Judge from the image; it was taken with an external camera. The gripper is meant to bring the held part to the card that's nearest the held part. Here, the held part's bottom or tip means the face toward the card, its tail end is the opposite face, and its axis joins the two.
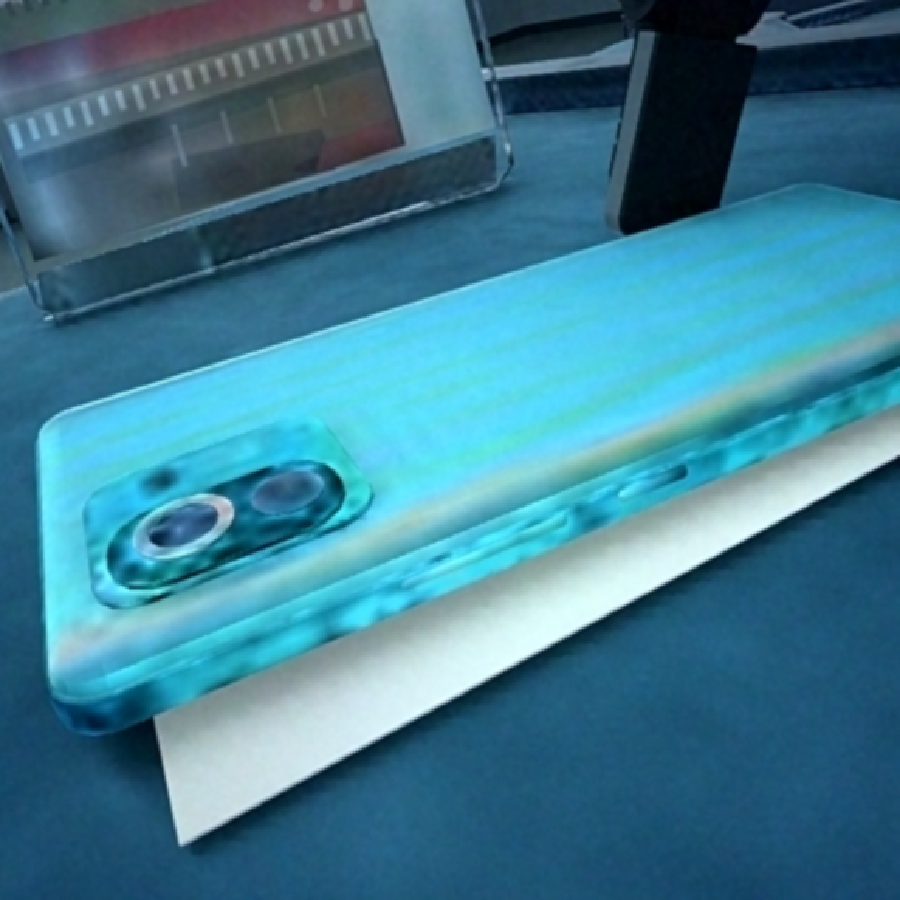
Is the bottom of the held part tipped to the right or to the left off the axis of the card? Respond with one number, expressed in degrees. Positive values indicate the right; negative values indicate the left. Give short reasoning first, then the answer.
Bottom at (554,384)
10 mm back along its center line: (547,327)
If it were straight, that would be at (544,327)
The difference has a component of 3.2 px to the right
At about 6.59 px/mm, that's 3.2 / 6.59 = 0.5 mm
Its tail end leans asin(0.5 / 10) = 3° that way, so its bottom points to the left
Answer: -3

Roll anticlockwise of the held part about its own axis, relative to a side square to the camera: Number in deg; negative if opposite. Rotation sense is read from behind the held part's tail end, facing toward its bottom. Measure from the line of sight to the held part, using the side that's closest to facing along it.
26

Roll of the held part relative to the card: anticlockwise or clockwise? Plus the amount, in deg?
2° clockwise

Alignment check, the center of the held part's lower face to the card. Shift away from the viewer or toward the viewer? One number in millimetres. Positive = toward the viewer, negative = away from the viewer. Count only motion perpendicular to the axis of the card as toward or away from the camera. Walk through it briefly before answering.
Bottom at (554,384), card at (555,406)
Gap along the axis ≈ 4.2 mm
Pushed straight on, it lands at (558,407)
Its miss has a component of 1.4 px toward the viewer
Scale that way ≈ 2.93 px/mm
Offset = 1.4 / 2.93 = 0.5 mm
Answer: -0.5

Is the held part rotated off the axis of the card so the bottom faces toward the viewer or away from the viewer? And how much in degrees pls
2° away

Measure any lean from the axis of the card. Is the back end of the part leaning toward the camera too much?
Yes
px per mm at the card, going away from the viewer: 2.9
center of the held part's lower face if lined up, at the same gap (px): (551,383)
